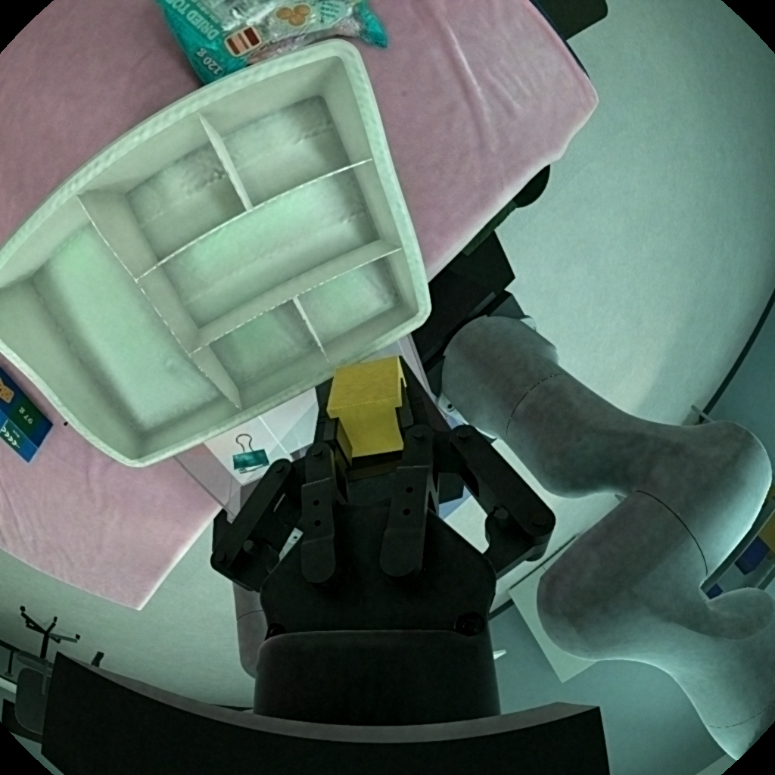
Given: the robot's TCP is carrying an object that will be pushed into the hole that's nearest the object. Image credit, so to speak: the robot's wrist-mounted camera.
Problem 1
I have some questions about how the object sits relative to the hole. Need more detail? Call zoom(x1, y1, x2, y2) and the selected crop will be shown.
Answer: zoom(310, 340, 500, 530)
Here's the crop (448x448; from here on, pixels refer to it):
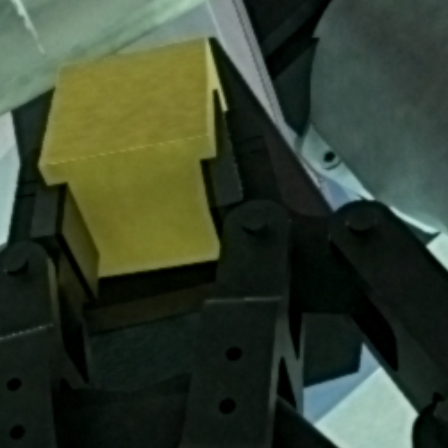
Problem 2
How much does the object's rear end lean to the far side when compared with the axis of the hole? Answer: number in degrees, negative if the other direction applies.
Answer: -4
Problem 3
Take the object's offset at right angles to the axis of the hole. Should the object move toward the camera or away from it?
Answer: away
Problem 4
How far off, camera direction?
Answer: 2 mm too close to the camera.
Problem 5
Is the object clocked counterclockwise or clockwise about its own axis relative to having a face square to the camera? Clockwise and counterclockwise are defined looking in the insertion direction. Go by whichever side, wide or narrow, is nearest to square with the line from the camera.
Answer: Clockwise
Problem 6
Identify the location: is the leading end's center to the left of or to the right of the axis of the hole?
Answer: Right
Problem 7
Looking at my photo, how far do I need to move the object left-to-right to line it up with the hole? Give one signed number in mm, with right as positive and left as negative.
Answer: -7 mm
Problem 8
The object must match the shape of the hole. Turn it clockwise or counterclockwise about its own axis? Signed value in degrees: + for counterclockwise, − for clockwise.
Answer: +17
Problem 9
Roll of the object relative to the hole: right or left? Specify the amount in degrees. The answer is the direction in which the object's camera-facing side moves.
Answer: 17 degrees left
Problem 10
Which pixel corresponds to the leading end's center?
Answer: [168, 212]
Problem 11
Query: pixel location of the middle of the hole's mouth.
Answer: [142, 244]
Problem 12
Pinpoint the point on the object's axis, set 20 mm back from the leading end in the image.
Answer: [146, 150]
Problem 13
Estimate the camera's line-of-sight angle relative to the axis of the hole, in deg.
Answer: 49
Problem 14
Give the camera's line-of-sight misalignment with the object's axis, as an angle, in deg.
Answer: 47
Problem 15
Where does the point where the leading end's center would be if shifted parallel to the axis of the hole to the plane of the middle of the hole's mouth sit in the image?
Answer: [172, 246]
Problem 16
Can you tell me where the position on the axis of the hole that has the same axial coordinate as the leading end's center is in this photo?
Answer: [138, 210]
